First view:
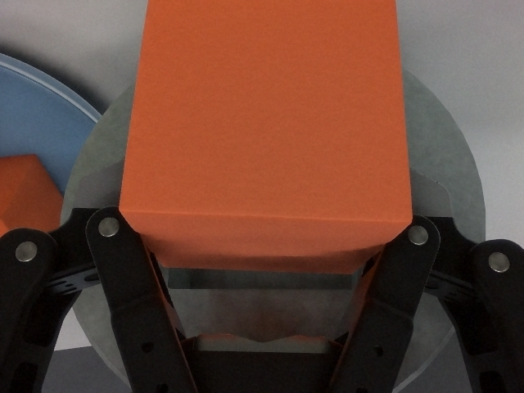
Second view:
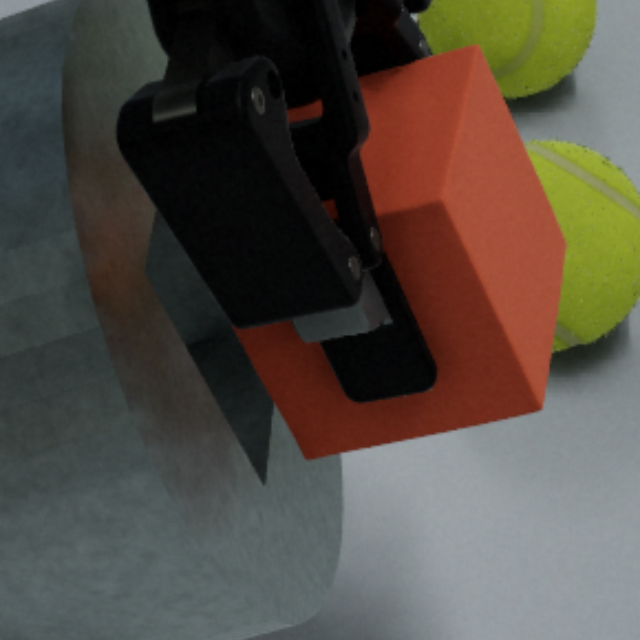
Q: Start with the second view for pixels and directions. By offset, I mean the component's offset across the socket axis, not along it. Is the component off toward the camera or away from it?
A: toward
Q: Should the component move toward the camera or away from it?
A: away
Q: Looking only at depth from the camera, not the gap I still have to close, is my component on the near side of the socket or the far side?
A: It's on the near side.
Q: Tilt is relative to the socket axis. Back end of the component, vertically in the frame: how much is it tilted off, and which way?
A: 4°, down
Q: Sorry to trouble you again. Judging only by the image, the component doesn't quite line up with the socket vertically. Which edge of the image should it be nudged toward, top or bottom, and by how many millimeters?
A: Top, 0.8 mm
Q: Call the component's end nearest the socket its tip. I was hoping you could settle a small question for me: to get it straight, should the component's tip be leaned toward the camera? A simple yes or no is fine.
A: Yes
